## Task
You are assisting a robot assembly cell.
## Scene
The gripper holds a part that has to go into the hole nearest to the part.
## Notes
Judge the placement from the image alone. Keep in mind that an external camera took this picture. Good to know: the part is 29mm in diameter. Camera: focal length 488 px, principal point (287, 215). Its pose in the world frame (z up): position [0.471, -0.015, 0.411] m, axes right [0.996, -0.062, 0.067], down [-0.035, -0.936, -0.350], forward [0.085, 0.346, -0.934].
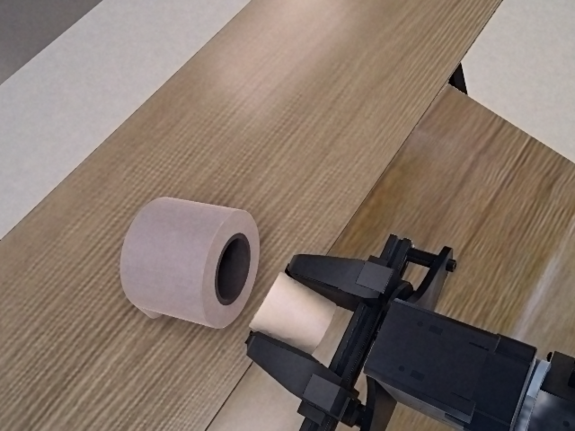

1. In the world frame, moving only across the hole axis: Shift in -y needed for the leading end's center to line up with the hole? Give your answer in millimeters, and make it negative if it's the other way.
-9

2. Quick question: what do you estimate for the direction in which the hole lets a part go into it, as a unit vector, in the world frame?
[-0.88, 0.33, -0.34]

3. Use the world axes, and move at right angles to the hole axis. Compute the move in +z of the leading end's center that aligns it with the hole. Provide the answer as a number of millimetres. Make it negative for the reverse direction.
4

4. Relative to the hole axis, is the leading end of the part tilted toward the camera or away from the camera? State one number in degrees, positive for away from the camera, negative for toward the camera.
-22

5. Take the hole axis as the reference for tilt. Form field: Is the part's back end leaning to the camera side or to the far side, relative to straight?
The back end leans 22° to the far side.

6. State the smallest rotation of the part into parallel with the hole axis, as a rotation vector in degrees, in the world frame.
[-13, -22, 12]

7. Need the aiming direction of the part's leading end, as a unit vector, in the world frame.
[-0.84, 0.53, 0.09]

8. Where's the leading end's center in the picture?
(264, 298)

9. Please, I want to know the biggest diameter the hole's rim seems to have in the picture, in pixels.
64

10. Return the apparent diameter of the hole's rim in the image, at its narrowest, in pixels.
28

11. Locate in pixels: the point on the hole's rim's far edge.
(246, 272)

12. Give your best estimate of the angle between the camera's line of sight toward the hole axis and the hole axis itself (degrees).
64

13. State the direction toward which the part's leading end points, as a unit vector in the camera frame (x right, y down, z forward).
[-0.86, -0.50, 0.03]

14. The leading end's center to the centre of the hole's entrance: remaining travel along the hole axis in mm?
18 mm

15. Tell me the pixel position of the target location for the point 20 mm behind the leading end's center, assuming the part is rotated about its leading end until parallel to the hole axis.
(304, 307)

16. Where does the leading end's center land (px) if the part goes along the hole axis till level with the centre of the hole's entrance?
(230, 290)

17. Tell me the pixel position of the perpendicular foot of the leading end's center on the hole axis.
(267, 276)

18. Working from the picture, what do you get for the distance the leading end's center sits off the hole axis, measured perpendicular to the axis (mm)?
10
